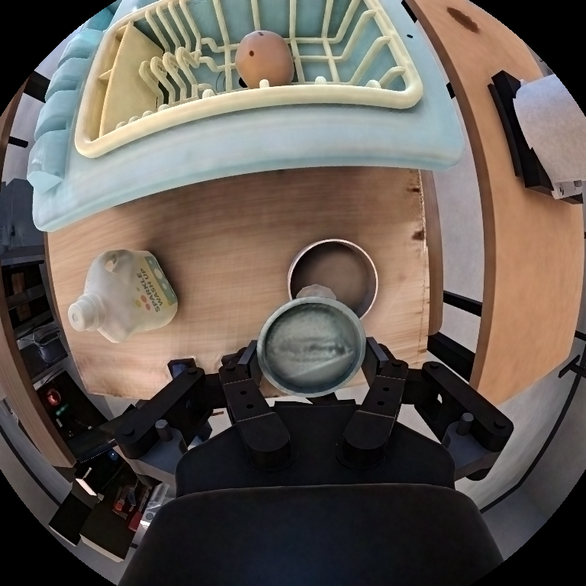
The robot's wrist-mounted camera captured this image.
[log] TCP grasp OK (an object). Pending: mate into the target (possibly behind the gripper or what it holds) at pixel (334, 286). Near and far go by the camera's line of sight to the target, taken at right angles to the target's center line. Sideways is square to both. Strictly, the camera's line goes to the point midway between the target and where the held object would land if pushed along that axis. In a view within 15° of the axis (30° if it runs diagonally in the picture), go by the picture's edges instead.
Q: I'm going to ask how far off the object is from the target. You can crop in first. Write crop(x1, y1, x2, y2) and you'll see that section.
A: crop(160, 190, 420, 450)
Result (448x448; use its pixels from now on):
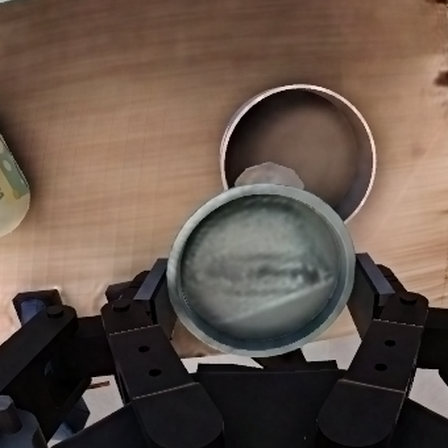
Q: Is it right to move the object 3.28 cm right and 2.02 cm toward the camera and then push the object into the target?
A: Yes. It's already straight, so go ahead.
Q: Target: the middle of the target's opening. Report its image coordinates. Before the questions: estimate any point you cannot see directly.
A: (301, 165)
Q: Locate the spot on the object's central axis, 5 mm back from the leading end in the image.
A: (262, 274)
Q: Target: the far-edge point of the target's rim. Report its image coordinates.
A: (336, 227)
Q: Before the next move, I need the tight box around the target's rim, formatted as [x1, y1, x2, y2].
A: [225, 88, 372, 237]
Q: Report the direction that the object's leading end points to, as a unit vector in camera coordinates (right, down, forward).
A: [-0.05, -0.18, 0.98]
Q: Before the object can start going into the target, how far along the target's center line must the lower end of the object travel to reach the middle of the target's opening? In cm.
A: 1.85 cm
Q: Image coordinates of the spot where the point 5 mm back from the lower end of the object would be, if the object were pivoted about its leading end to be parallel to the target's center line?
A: (262, 275)
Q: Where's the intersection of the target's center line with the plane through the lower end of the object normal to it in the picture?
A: (313, 174)
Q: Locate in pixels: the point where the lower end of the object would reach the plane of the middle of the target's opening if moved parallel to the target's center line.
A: (255, 250)
